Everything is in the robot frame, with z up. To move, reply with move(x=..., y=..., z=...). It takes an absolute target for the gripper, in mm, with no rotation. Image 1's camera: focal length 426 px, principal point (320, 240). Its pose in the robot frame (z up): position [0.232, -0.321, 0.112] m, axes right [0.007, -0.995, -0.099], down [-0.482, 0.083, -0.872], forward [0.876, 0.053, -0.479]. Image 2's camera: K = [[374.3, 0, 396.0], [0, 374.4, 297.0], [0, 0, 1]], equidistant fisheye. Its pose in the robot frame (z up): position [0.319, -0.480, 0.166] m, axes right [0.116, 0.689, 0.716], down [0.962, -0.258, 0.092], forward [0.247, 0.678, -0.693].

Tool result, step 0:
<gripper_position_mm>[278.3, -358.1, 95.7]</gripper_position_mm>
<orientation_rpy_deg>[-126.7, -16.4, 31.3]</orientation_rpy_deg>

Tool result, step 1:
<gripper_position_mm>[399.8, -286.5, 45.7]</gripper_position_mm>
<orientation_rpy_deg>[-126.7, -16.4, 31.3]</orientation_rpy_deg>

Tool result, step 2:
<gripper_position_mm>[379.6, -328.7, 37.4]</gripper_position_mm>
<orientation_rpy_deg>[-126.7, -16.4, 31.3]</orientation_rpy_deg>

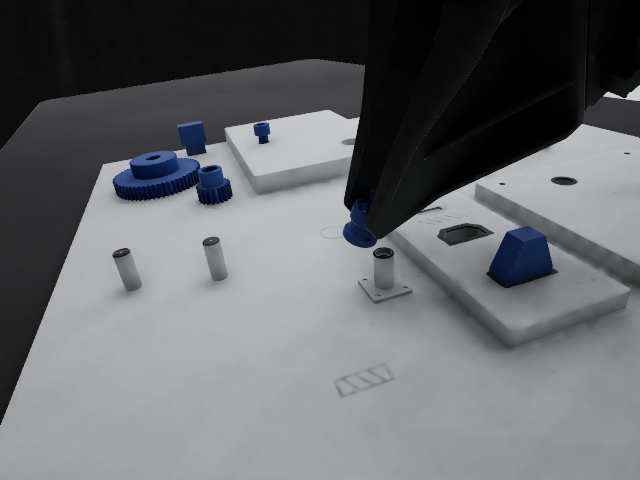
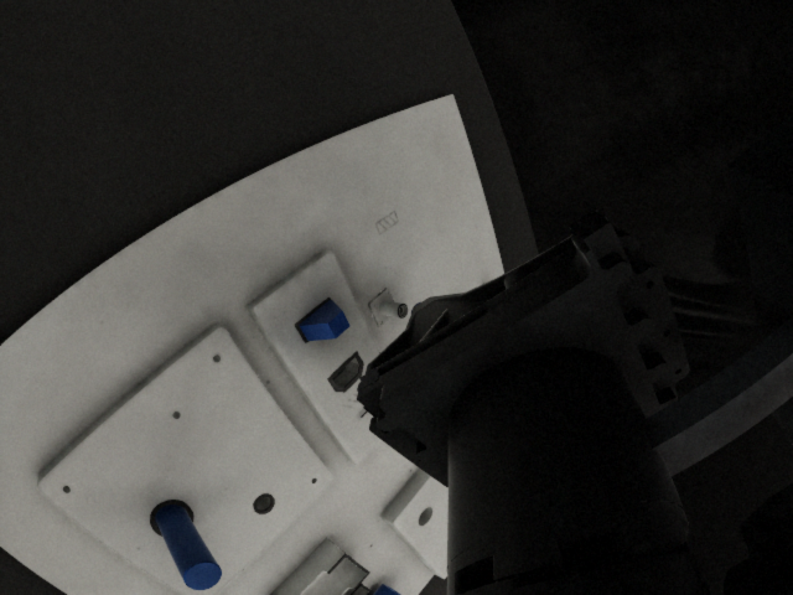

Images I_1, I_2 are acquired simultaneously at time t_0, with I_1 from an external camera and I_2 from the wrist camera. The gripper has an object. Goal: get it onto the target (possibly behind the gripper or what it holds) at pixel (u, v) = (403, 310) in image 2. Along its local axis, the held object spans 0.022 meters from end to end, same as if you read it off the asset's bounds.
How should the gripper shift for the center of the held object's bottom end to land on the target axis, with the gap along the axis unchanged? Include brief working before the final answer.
Now at [379.6, -328.7, 37.4]
Move by [-4.0, -9.1, 0.0]
x: 379.6 - 4.0 = 375.6
y: -328.7 - 9.1 = -337.8
z: 37.4 + 0.0 = 37.4
=> move(x=375.6, y=-337.8, z=37.4)
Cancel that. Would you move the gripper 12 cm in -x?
move(x=259.6, y=-328.7, z=37.4)
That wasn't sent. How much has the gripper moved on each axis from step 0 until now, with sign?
[101.3, 29.4, -58.3]
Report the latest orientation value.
[-126.7, -16.4, 31.3]
